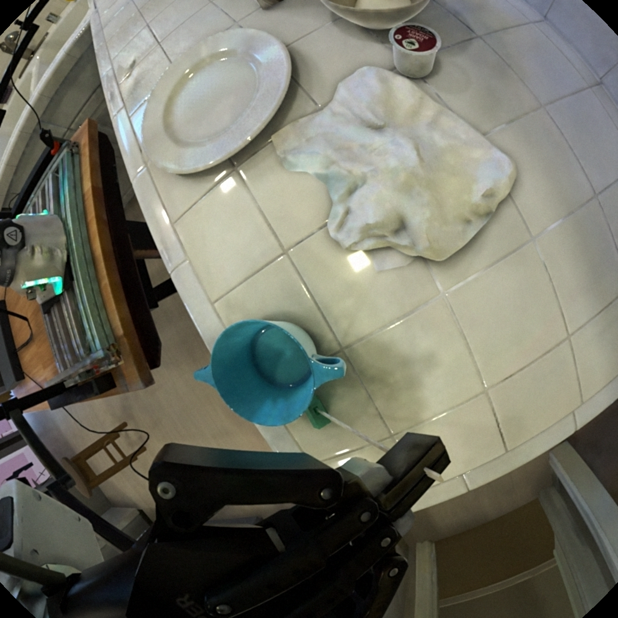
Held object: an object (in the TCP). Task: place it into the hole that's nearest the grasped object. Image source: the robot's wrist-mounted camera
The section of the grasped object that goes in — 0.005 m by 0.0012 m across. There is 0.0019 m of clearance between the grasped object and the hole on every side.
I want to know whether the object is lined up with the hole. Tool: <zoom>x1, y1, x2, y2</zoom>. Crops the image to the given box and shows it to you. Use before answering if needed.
<zoom>260, 350, 360, 450</zoom>
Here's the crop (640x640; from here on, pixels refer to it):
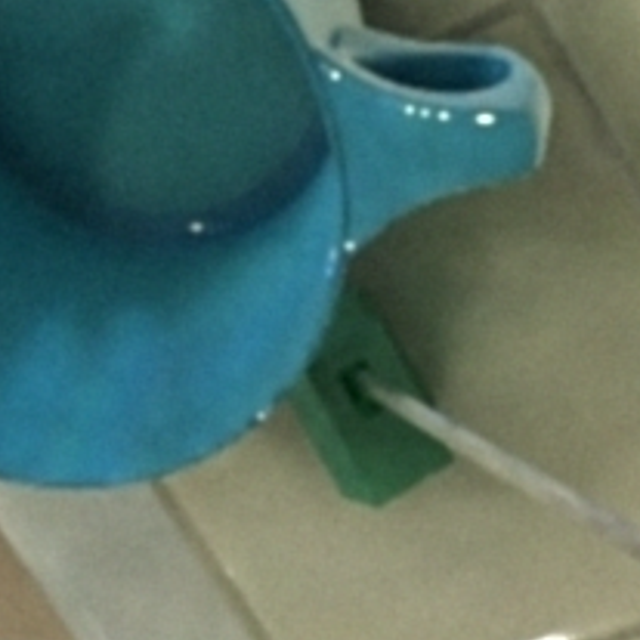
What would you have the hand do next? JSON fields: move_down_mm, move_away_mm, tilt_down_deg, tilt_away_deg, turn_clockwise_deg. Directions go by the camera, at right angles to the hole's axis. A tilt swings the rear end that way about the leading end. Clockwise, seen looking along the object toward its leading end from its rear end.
{"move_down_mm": 0.9, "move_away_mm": 1.5, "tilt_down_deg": -7, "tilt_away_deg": 4, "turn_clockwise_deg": 7}
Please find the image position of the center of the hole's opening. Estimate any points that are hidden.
(363, 389)
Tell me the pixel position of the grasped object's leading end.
(368, 384)
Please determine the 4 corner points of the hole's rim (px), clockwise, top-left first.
(336, 373), (364, 356), (391, 406), (363, 423)
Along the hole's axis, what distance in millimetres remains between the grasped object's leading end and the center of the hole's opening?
5.4 mm
